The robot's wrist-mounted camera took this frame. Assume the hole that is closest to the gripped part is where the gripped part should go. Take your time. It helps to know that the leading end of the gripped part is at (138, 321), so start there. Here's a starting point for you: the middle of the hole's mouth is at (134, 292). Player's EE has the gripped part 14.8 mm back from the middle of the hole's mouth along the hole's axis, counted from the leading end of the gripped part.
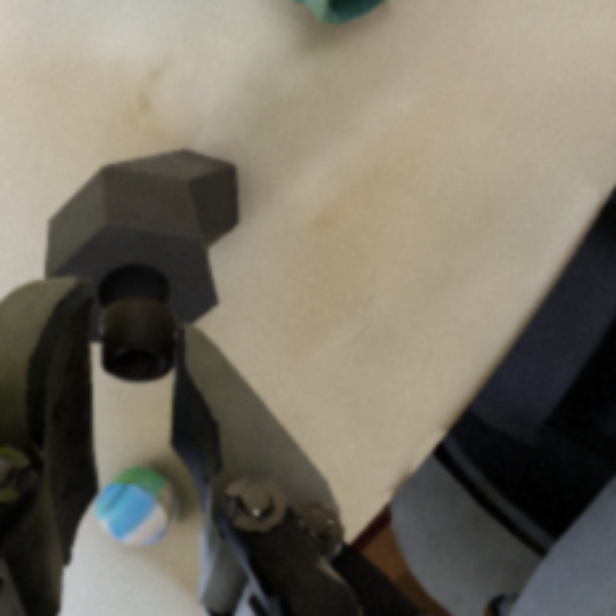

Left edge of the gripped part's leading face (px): (99, 321)
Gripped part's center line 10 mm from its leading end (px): (137, 359)
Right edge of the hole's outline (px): (170, 289)
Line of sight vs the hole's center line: 41°
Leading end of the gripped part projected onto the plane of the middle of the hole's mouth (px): (134, 276)
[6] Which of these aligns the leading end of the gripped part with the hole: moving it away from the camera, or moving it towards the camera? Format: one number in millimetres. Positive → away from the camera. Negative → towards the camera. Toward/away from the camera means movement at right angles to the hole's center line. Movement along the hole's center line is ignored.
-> 5
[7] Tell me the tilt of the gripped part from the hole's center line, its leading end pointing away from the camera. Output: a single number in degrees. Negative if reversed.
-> -7
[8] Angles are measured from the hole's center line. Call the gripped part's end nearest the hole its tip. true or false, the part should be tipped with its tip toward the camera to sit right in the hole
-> false
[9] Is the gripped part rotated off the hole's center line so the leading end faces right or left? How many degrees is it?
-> Right, 5°
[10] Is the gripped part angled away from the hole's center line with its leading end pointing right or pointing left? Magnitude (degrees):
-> Right, 5°
